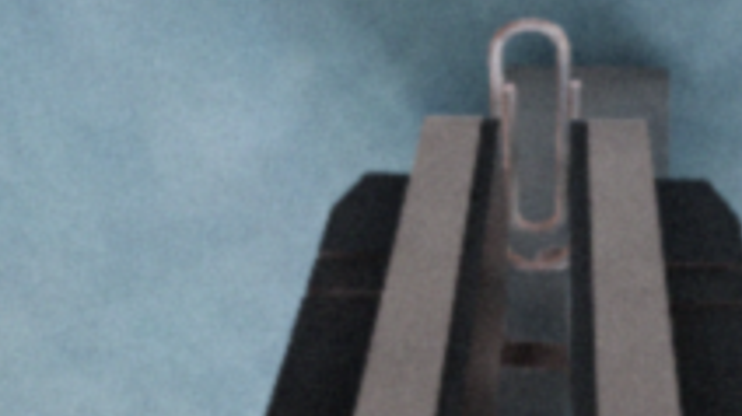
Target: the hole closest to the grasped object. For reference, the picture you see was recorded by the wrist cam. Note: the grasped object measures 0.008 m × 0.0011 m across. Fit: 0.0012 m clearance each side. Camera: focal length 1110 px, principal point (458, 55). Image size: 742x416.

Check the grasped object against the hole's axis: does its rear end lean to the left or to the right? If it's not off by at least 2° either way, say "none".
none

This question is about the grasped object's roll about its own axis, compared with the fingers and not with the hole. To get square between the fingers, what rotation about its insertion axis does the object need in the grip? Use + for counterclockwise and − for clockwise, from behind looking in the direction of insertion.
-6.5°

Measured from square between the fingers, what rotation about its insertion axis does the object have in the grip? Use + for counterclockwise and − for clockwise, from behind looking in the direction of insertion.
6.5°

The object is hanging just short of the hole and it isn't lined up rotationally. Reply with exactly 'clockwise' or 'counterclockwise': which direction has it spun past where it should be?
counterclockwise

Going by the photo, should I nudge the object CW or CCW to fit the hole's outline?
Nudge it 10.5° CW.
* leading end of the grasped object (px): (538, 270)
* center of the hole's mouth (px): (541, 355)
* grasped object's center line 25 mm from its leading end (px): (534, 51)
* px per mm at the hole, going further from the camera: 7.1
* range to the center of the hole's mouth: 11.7 cm
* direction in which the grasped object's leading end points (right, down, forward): [0.05, 0.86, 0.51]
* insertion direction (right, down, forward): [0.07, 0.87, 0.49]
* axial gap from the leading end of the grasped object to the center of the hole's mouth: 11 mm
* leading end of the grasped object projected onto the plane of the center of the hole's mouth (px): (541, 350)
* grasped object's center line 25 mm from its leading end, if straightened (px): (529, 47)
